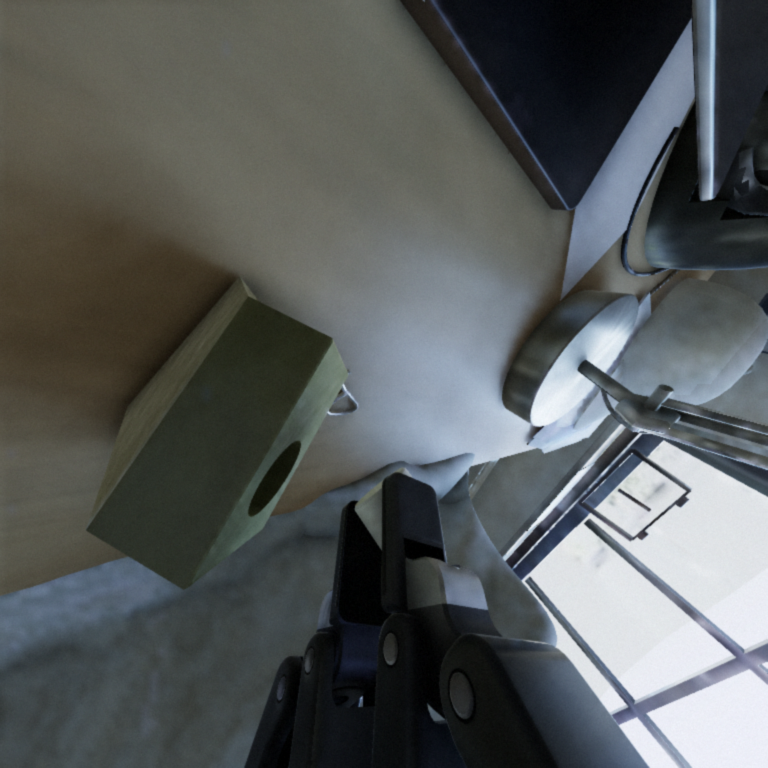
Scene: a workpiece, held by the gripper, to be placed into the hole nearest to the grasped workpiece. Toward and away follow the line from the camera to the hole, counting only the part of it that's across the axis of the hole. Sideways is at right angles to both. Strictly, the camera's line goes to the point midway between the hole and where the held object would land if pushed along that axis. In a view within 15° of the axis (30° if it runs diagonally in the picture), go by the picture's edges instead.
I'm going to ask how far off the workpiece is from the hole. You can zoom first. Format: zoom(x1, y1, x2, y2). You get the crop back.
zoom(200, 380, 420, 600)
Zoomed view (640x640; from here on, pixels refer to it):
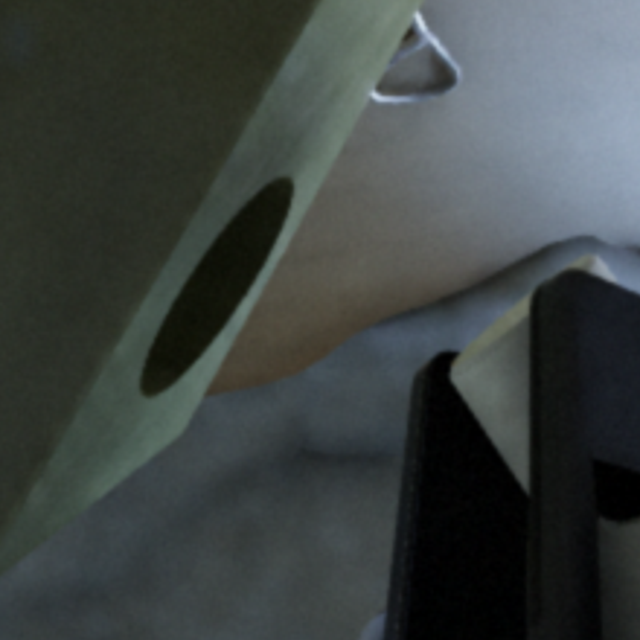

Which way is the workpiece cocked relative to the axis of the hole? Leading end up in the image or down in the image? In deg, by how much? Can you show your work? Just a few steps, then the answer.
Leading end at (521, 308)
10 mm back along its center line: (565, 370)
If it were straight, that would be at (585, 342)
The difference has a component of 33.9 px down in the image
At about 7.73 px/mm, that's 33.9 / 7.73 = 4.4 mm
Its rear end leans asin(4.4 / 10) = 26° that way, so its leading end points up in the image
So: up, 26°

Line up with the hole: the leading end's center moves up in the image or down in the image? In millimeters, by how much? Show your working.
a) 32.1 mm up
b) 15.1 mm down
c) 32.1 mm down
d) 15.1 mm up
Leading end at (521, 308), hole at (225, 281)
Gap along the axis ≈ 38.3 mm
Pushed straight in, it lands at (285, 181)
Its miss has a component of 116.6 px up in the image
Scale that way ≈ 7.74 px/mm
Offset = 116.6 / 7.74 = 15.1 mm
So: b

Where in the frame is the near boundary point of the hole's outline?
(191, 273)

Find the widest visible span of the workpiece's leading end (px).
192 px

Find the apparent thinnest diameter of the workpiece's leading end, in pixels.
17 px

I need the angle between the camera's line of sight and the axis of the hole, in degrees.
76°

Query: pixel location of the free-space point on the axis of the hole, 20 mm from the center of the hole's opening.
(351, 351)

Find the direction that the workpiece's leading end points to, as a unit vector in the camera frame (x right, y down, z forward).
[-0.60, -0.77, 0.20]
